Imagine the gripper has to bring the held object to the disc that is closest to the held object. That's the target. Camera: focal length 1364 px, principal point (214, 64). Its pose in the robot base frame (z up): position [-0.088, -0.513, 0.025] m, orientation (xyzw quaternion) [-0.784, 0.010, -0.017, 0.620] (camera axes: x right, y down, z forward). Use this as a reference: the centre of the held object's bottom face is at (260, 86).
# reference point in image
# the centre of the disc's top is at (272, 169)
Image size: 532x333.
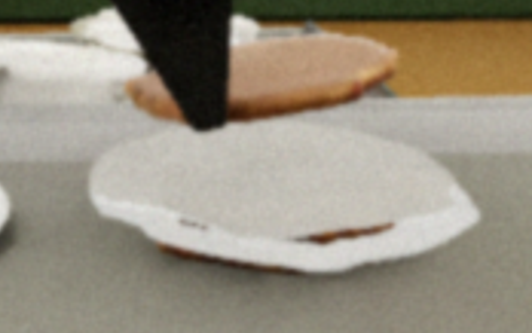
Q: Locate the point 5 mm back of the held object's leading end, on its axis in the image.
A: (258, 73)

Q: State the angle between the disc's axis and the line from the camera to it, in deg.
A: 72

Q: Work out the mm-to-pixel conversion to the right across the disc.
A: 2.8

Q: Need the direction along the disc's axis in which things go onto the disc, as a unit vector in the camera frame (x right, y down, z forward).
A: [-0.01, 0.97, 0.23]

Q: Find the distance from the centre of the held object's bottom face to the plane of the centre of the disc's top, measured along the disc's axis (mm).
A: 29

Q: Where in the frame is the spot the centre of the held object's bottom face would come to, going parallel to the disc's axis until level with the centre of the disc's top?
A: (258, 163)

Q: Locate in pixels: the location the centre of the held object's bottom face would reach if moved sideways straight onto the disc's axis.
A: (274, 91)

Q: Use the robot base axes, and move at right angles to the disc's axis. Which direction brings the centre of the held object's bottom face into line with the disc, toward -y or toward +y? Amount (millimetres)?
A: Can't tell exactly from this view: probably between 19 mm -y and 4 mm -y. A closer look or another angle would help.

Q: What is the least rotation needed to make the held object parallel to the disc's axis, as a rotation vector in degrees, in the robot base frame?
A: [0, 10, 0]

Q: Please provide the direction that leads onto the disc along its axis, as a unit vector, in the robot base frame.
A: [0.00, 0.00, -1.00]

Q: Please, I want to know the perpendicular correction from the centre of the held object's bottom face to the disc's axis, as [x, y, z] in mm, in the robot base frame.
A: [4.5, -6.6, 0.0]

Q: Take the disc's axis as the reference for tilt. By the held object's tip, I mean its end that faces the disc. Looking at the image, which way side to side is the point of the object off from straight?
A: Right

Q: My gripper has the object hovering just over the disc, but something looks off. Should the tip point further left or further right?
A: Further left.

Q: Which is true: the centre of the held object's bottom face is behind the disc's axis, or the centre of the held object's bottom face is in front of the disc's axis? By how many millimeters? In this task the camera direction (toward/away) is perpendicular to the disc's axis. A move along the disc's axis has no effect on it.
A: Can't tell exactly from this view: probably between 2 mm behind and 17 mm behind. A closer look or another angle would help.

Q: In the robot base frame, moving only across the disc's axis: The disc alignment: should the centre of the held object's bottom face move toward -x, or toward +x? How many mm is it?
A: 5 mm +x
